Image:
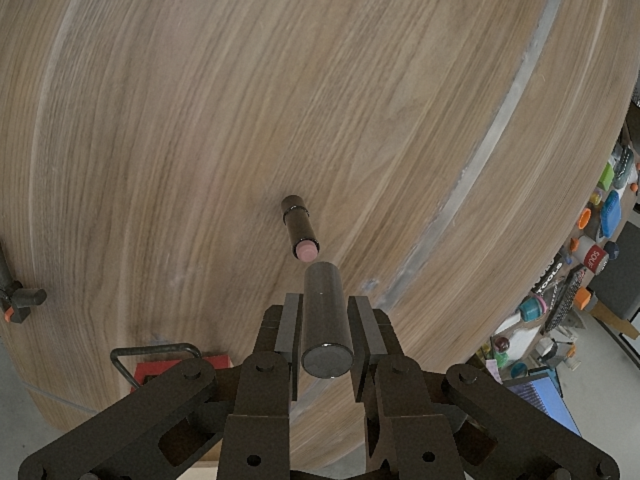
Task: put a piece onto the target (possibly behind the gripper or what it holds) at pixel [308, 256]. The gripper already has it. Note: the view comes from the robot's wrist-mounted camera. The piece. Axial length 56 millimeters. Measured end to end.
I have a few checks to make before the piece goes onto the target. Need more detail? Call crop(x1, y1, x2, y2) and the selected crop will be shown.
crop(270, 220, 390, 340)
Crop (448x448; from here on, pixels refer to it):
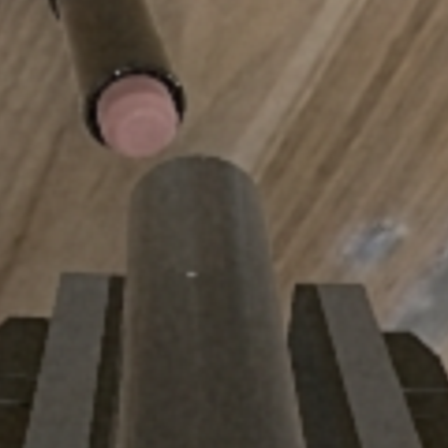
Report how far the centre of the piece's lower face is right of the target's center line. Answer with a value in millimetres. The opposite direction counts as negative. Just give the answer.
+3.3
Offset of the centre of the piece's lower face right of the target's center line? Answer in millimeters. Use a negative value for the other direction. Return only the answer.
+3.3
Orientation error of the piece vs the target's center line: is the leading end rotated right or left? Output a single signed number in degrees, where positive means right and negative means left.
+8
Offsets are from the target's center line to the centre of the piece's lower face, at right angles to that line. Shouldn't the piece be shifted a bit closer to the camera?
Yes
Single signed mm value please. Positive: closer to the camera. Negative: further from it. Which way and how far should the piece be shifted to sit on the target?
1.2
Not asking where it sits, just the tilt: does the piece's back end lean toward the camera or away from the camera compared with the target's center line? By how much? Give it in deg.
10° toward
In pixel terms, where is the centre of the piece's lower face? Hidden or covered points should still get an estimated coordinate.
[195, 216]
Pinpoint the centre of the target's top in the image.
[143, 135]
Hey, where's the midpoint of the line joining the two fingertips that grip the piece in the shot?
[209, 389]
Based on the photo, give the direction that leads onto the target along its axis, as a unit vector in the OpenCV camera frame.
[-0.21, -0.51, 0.84]
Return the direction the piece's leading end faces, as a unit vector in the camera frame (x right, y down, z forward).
[-0.03, -0.39, 0.92]
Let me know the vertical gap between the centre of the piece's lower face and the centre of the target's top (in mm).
19.8
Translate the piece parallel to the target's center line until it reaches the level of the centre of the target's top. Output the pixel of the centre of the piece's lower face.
[166, 134]
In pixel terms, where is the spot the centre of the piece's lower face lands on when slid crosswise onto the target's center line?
[169, 217]
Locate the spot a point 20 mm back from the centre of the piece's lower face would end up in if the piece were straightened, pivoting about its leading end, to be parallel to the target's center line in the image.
[231, 318]
